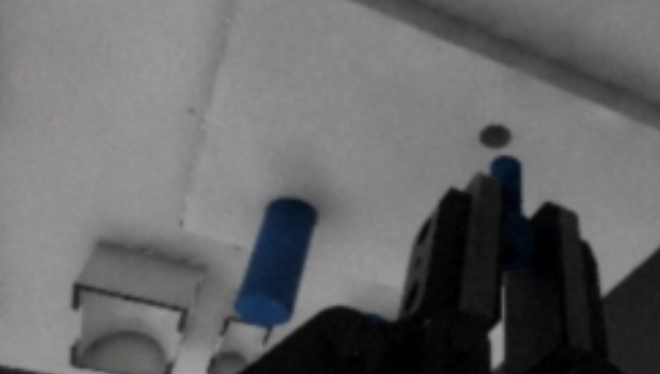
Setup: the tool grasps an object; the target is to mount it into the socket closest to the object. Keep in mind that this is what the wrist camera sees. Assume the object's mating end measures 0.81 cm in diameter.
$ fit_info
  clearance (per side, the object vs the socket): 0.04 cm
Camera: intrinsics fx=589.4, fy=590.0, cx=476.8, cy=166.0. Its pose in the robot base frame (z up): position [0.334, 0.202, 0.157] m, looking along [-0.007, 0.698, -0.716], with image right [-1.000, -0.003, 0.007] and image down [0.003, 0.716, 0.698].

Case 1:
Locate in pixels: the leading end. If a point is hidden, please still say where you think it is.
(505, 165)

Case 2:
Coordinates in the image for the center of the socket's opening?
(495, 137)

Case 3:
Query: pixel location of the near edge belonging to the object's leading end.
(505, 154)

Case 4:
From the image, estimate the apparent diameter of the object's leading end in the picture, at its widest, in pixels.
32 px

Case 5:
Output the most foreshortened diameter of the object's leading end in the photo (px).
23 px

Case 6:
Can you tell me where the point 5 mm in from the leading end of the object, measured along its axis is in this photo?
(505, 179)

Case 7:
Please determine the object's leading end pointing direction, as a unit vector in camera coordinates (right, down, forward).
[0.04, -0.70, 0.71]

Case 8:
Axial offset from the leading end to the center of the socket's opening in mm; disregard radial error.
18.1 mm

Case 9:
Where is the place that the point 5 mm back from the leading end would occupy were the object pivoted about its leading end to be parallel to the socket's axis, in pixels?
(506, 179)

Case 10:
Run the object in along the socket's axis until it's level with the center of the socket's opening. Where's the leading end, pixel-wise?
(503, 120)

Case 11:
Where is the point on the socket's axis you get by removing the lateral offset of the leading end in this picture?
(497, 183)

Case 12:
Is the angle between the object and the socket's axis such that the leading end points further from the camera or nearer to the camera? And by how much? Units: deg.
Unclear from this view: somewhere between 7° nearer and 27° further. I'd look again from closer, or from another side.

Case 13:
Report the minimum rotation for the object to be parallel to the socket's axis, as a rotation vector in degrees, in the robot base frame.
[0, -3, 0]

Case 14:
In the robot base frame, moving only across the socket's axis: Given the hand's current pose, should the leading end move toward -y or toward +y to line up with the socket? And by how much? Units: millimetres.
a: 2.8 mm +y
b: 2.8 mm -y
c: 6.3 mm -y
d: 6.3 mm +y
d

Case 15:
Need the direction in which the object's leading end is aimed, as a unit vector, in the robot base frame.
[-0.05, 0.00, -1.00]

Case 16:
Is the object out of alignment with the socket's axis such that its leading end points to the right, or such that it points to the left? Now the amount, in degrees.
Hard to tell from this view: probably between 4° left and 27° right. I'd look again from closer, or from another side.

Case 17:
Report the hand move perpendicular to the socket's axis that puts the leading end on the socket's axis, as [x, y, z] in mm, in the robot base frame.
[1.9, 6.3, 0.0]

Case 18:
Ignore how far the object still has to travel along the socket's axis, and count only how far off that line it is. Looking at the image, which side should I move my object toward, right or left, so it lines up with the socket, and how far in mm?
Left, 2.3 mm

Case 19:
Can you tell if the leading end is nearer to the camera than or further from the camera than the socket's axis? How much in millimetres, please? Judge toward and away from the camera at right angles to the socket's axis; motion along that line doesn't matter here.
Nearer, 6.2 mm
